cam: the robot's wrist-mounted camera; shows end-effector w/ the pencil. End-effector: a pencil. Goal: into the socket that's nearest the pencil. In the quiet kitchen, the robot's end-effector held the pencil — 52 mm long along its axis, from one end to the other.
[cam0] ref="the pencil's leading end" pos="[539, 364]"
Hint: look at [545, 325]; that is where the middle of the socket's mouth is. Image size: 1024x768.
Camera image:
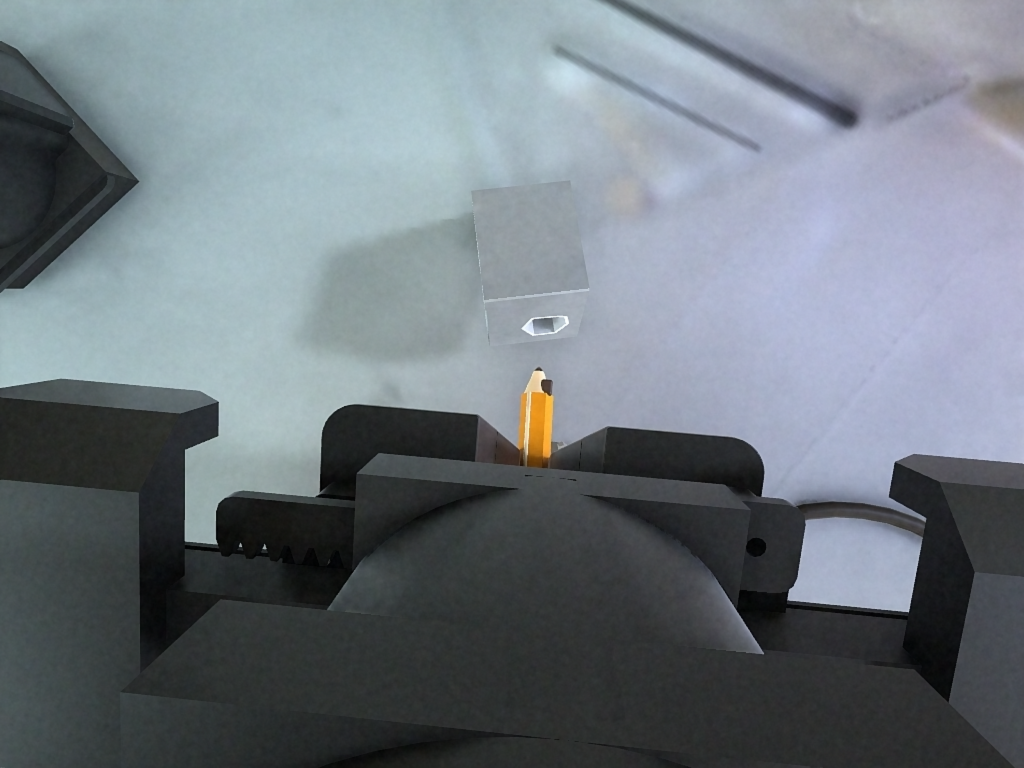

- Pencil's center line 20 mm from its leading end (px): [535, 426]
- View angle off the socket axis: 67°
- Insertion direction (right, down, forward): [-0.12, -0.94, 0.31]
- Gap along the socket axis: 11.0 mm
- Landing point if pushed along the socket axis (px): [534, 332]
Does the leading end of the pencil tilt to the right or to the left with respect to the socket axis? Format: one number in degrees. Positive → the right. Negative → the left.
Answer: 11
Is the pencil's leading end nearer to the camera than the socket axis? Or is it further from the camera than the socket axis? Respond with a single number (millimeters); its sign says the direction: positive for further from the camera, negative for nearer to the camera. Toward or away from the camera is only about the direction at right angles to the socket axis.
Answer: 4.5
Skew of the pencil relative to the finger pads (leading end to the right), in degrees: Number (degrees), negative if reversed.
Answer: -1
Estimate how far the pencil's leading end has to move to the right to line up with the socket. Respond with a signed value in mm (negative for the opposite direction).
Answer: 3.8
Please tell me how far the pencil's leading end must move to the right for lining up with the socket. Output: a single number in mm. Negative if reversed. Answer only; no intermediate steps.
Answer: 3.8
